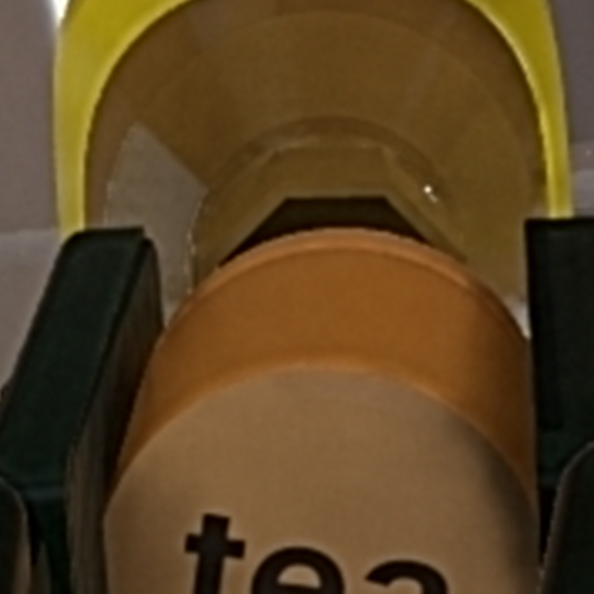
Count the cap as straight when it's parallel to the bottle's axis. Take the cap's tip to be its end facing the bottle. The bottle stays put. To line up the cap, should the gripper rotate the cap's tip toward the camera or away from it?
Rotate the tip 12° away from the camera.
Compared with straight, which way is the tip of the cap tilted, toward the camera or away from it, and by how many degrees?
Toward the camera, 12°
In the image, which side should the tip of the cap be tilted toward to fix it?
Left
